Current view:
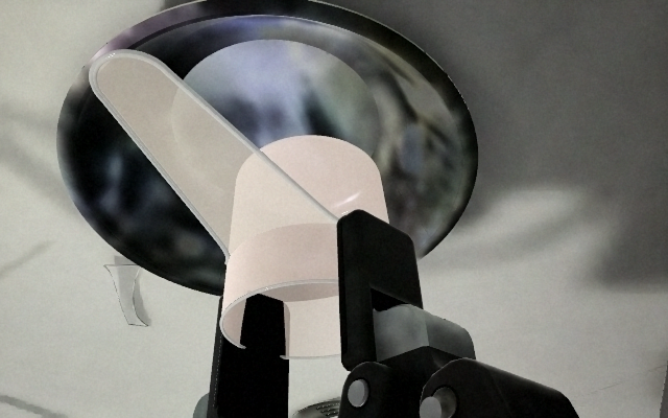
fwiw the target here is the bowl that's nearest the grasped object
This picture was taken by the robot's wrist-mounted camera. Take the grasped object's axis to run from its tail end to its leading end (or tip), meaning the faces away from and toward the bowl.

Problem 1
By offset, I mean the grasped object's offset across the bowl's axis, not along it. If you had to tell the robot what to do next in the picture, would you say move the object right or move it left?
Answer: I'd say move it left.
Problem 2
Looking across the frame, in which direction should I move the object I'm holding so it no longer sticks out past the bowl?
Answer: To the left.
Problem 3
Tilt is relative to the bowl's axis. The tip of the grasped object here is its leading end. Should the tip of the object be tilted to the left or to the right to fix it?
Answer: The tip should be tilted to the right.
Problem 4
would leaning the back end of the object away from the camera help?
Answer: no
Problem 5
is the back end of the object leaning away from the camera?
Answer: yes
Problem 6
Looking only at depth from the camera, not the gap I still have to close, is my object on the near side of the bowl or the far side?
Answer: It's on the near side.
